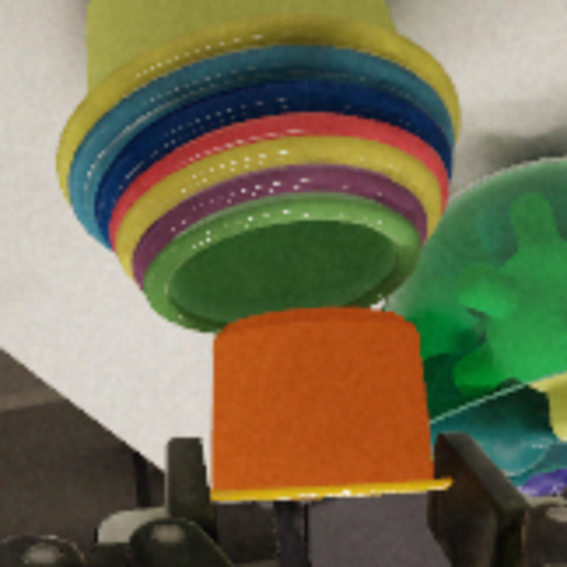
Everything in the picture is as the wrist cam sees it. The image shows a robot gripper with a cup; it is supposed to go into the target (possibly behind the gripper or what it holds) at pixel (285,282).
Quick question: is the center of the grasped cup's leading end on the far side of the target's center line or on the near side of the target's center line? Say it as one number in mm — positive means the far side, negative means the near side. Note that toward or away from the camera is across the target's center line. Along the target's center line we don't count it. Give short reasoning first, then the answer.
Leading end at (314, 326), target at (285, 282)
Gap along the axis ≈ 5.8 mm
Pushed straight in, it lands at (309, 300)
Its miss has a component of 21.5 px to the far side
Scale that way ≈ 2.07 px/mm
Offset = 21.5 / 2.07 = 10.4 mm
Final answer: 10.4
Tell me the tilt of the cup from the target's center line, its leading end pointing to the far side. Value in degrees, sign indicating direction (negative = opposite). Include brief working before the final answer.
If it were straight, the cup would be seen about 68° from end-on
It's seen about 80° from end-on
Its back end leans 80 - 68 = 12° to the far side, so its leading end points to the near side
Final answer: -12
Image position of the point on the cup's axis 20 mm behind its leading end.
(319, 424)
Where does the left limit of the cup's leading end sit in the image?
(217, 332)
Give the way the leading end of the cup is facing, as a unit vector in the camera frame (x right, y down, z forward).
[-0.03, -0.99, 0.16]
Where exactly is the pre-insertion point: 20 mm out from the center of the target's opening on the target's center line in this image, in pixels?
(302, 379)
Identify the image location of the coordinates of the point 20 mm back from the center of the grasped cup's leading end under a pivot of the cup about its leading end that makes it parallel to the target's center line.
(331, 419)
